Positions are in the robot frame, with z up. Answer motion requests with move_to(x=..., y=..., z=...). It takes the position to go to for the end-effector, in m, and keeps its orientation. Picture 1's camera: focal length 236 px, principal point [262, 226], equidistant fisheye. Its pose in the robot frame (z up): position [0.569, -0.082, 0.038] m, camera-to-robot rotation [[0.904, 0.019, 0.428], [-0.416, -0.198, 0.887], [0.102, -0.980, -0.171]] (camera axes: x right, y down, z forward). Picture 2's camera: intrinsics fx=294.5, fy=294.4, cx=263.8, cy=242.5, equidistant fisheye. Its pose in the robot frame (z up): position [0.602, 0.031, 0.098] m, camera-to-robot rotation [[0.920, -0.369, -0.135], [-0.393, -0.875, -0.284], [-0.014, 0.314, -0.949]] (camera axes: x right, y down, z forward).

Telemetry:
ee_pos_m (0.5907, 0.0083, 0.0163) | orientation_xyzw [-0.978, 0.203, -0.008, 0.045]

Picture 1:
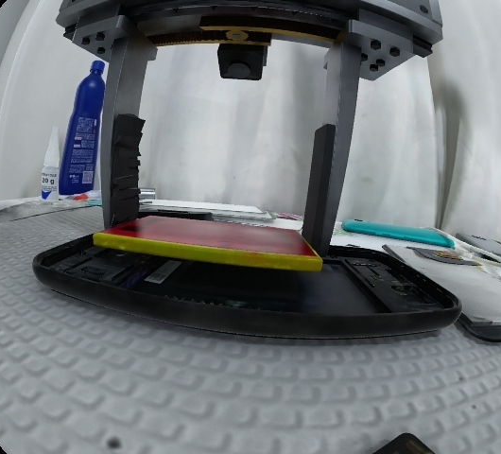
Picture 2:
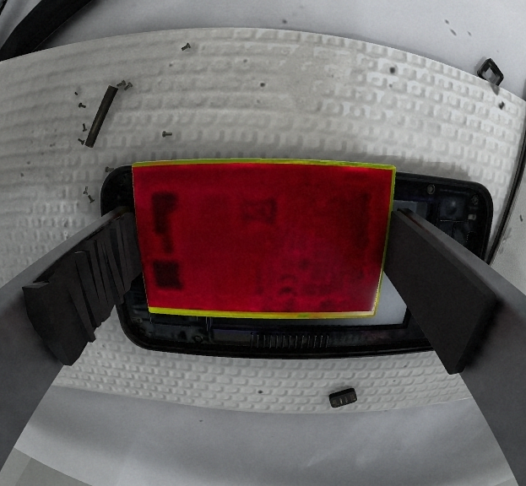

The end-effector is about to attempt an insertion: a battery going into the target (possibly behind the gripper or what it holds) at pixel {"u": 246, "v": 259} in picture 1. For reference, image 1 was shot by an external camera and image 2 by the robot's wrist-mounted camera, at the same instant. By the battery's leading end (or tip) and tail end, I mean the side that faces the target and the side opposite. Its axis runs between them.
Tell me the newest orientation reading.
[-0.978, 0.203, -0.008, 0.045]

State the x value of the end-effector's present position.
0.5907

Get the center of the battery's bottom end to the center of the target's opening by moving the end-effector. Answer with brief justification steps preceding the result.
Now at (0.5907, 0.0083, 0.0163)
Move by (0.0090, -0.0173, -0.0015)
x: 0.5907 + 0.0090 = 0.5997
y: 0.0083 - 0.0173 = -0.0090
z: 0.0163 - 0.0015 = 0.0148
=> move_to(x=0.5997, y=-0.0090, z=0.0148)
